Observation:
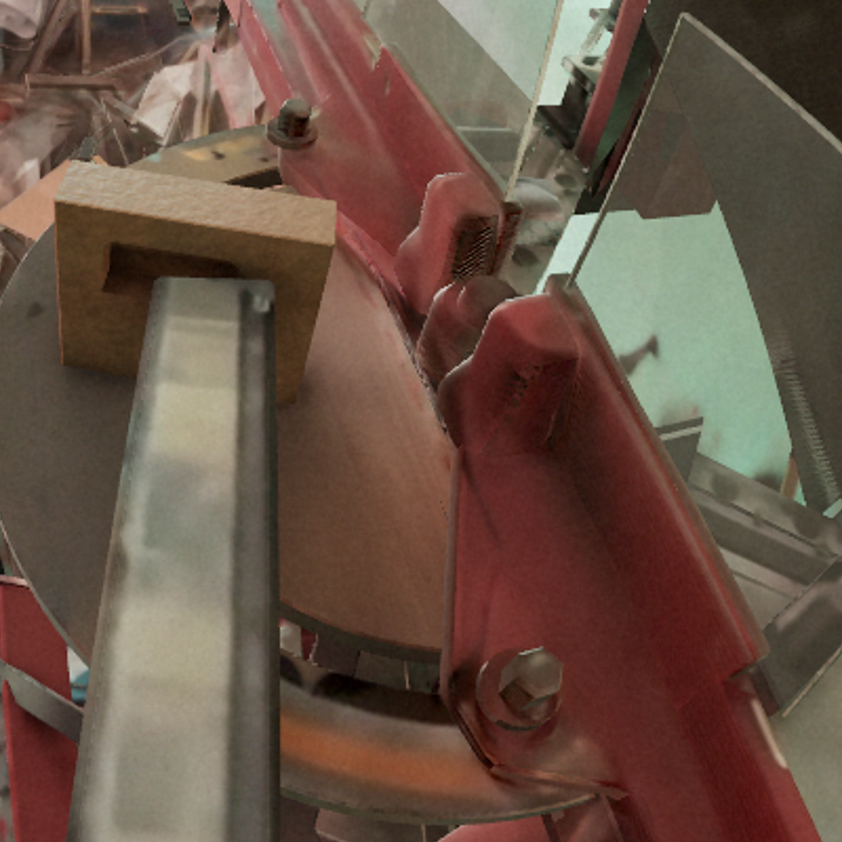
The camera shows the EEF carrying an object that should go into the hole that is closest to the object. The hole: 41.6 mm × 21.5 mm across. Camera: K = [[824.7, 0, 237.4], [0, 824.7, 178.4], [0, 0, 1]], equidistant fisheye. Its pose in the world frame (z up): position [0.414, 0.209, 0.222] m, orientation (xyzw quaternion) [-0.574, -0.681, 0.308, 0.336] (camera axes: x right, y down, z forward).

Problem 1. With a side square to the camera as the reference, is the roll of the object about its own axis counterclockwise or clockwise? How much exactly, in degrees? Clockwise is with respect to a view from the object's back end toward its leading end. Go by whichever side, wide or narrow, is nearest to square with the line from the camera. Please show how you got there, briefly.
Across its leading end, its midline runs from (152, 297) to (272, 301)
Square to the camera, that would run from (152, 300) to (272, 297)
So it's rolled about 4° clockwise
=> Clockwise, 4°
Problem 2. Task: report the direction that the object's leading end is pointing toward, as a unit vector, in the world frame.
[-0.99, -0.15, -0.08]
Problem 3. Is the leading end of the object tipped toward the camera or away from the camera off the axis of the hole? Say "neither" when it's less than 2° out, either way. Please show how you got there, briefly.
Leading end at (212, 299)
50 mm back along its center line: (216, 425)
If it were straight, that would be at (185, 432)
The difference has a component of 11.2 px toward the camera
At about 2.33 px/mm, that's 11.2 / 2.33 = 4.8 mm
Its back end leans asin(4.8 / 50) = 6° that way, so its leading end points away from the camera
=> Away
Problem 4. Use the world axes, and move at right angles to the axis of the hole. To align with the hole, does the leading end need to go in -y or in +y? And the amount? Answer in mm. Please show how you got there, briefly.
Move right ≈ -14.5 mm, along [0.00, 0.99, -0.10]
Move away from the camera ≈ 0.7 mm, along [0.00, -0.10, -0.99]
y: -14.5 × 0.99 + 0.7 × -0.1 = -14.4 mm
=> -y, 14.4 mm
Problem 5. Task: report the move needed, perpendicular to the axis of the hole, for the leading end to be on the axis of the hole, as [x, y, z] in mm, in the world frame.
[0.0, -14.5, 0.8]
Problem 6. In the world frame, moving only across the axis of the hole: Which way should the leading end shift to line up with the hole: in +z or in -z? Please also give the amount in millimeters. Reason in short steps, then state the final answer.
Move right ≈ -14.5 mm, along [0.00, 0.99, -0.10]
Move away from the camera ≈ 0.7 mm, along [0.00, -0.10, -0.99]
z: -14.5 × -0.1 + 0.7 × -0.99 = 0.8 mm
=> +z, 0.8 mm
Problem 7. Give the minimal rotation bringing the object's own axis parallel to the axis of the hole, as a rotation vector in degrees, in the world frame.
[0, 5, -9]
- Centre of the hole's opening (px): (167, 277)
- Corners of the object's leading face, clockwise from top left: (152, 276), (274, 279), (269, 321), (152, 318)
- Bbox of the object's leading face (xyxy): [152, 276, 274, 321]
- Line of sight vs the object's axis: 40°
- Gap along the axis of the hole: 5.4 mm
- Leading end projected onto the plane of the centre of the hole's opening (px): (214, 287)
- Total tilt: 10°
